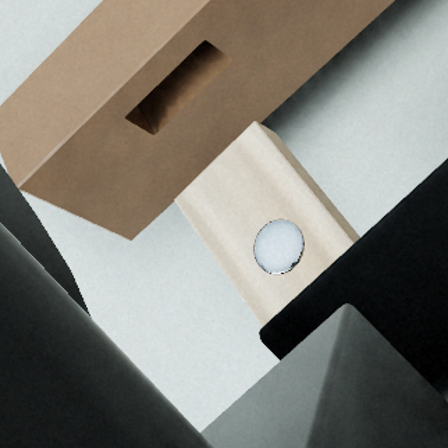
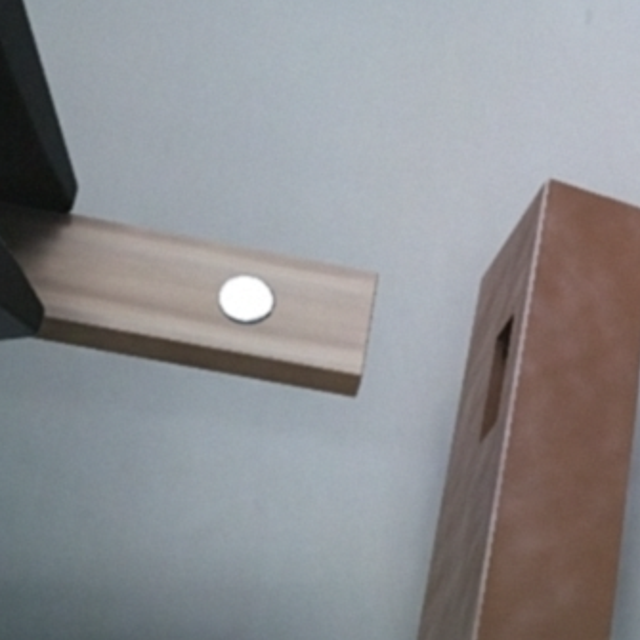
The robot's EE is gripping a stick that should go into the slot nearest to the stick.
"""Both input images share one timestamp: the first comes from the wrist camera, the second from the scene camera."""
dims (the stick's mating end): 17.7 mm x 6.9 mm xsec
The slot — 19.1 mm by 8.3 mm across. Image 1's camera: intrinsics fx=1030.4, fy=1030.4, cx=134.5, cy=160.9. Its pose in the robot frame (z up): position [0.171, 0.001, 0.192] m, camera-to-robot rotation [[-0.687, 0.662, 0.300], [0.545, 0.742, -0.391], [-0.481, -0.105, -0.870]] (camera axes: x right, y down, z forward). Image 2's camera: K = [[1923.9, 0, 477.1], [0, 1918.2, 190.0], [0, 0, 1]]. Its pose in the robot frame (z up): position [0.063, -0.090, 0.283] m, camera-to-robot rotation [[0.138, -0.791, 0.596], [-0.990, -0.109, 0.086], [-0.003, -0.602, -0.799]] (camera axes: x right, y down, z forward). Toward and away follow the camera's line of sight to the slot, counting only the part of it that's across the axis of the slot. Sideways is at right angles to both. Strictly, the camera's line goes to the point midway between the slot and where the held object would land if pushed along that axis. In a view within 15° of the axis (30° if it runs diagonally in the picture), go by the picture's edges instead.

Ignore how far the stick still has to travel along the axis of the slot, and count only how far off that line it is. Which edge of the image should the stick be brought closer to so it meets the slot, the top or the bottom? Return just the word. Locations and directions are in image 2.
bottom

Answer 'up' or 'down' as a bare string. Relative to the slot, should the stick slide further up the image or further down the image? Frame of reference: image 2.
down

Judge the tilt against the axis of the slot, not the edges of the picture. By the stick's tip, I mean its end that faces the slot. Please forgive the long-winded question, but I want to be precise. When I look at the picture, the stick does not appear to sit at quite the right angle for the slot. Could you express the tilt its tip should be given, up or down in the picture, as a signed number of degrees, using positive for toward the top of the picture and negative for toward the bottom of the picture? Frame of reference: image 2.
-7°

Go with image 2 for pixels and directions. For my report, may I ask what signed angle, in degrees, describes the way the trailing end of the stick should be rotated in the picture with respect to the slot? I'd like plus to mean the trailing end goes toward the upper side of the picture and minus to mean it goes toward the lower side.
+7°

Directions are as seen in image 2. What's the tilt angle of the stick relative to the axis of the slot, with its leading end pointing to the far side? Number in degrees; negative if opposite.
-5

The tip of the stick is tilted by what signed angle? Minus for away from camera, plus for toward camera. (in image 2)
+5°

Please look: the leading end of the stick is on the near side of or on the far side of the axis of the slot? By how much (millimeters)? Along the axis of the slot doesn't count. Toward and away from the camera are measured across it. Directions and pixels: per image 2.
near side, 1.9 mm
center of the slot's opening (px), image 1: (178, 89)
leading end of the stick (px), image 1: (224, 165)
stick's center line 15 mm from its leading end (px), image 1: (277, 236)
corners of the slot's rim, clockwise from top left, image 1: (123, 117), (205, 39), (233, 60), (154, 135)
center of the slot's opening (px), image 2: (496, 378)
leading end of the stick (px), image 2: (367, 334)
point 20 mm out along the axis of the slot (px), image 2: (368, 338)
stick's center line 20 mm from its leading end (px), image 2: (230, 309)
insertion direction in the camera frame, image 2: [0.94, 0.31, 0.18]
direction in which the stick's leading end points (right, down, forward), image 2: [0.98, 0.19, 0.09]
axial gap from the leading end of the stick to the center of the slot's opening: 20.5 mm
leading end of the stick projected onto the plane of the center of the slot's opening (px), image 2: (500, 375)
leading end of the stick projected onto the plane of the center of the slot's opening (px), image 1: (173, 82)

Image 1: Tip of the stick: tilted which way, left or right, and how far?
5° to the left

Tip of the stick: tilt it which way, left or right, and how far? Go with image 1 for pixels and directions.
5° to the right
